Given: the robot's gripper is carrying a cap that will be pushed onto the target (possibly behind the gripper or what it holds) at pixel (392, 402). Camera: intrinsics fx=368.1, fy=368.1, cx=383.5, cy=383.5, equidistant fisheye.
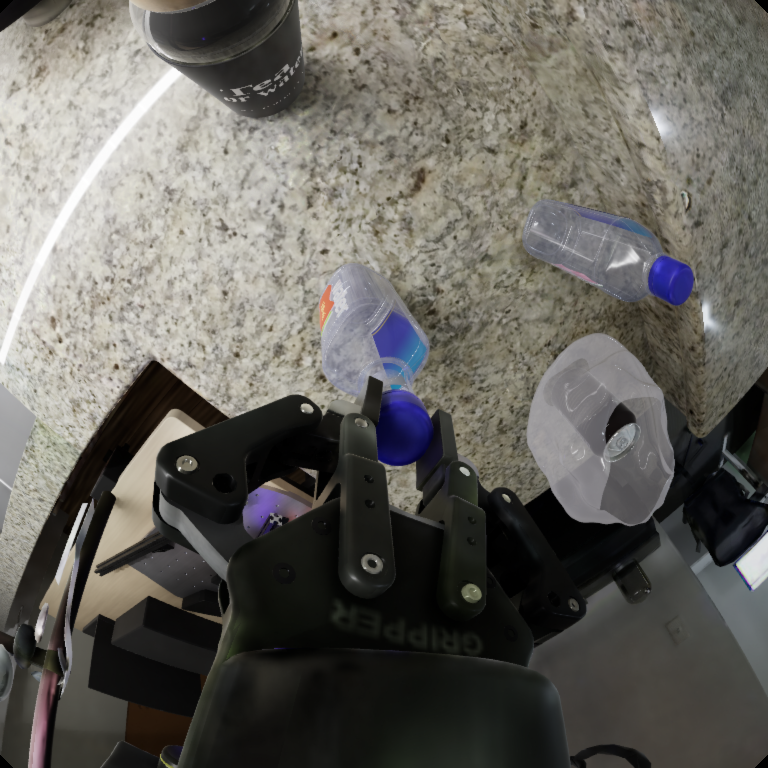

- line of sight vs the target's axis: 36°
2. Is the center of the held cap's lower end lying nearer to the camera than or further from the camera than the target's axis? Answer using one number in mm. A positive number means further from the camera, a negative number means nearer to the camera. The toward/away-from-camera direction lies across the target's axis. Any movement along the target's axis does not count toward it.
-3.8
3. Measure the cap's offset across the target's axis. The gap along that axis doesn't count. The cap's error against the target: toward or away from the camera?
Toward
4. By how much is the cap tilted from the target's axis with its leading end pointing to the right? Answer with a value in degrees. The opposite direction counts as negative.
1
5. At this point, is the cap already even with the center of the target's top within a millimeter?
no
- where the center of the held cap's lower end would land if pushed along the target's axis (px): [388, 397]
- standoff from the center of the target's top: 19.9 mm
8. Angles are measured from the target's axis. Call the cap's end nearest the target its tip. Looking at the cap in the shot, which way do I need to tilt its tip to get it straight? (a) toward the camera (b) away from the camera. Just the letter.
a
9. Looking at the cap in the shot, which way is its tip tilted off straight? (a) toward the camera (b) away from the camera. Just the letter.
b
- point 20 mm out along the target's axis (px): [399, 425]
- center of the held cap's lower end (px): [395, 420]
